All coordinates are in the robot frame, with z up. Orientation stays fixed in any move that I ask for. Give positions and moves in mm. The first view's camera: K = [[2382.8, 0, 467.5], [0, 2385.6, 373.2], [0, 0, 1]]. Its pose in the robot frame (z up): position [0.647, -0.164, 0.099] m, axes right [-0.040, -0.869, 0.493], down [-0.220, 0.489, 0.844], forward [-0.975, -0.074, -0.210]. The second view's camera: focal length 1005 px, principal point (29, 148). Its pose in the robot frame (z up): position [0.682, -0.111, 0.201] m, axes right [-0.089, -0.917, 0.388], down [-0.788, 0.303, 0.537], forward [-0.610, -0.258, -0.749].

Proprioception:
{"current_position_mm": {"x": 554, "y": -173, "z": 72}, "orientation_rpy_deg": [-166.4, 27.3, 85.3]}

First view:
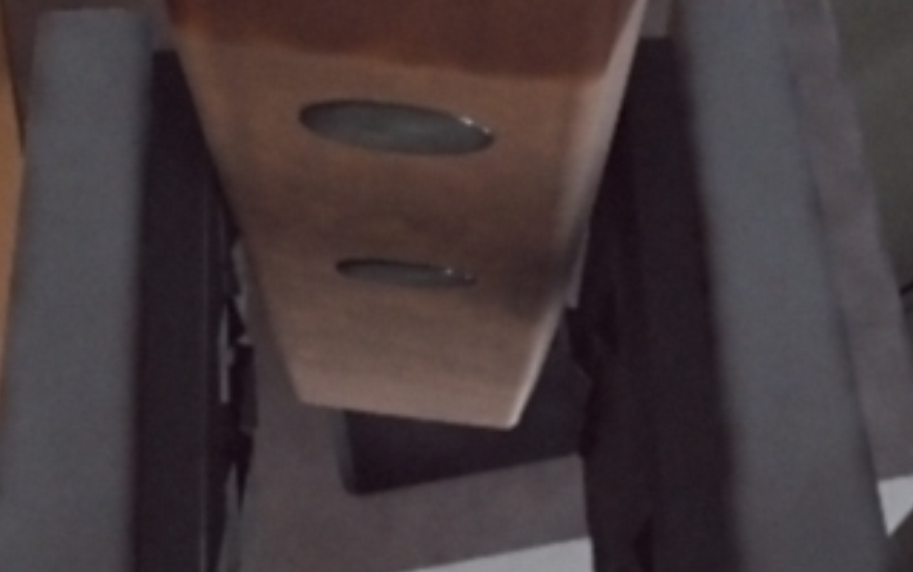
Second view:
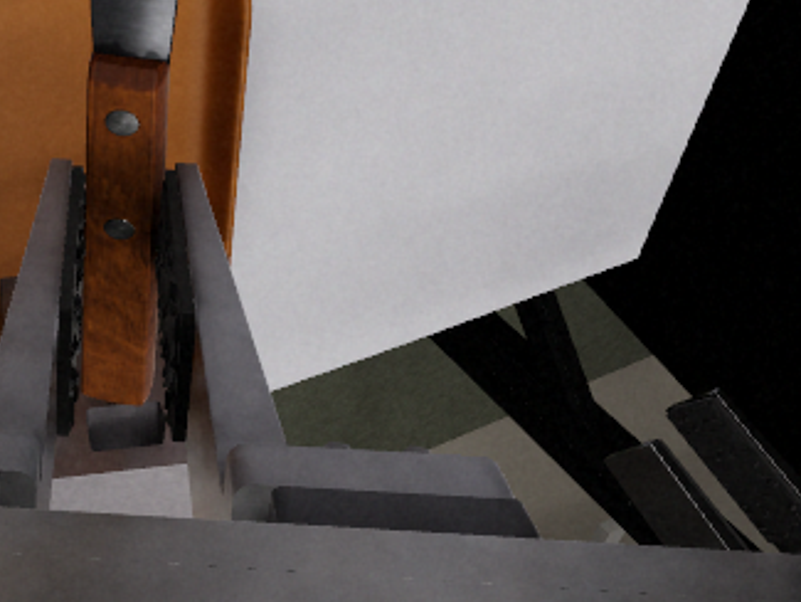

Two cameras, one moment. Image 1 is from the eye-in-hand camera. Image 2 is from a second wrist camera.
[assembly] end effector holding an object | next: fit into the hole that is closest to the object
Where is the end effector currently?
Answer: {"x": 554, "y": -173, "z": 72}

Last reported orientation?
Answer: [-166.4, 27.3, 85.3]

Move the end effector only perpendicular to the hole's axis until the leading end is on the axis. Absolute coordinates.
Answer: {"x": 554, "y": -175, "z": 72}
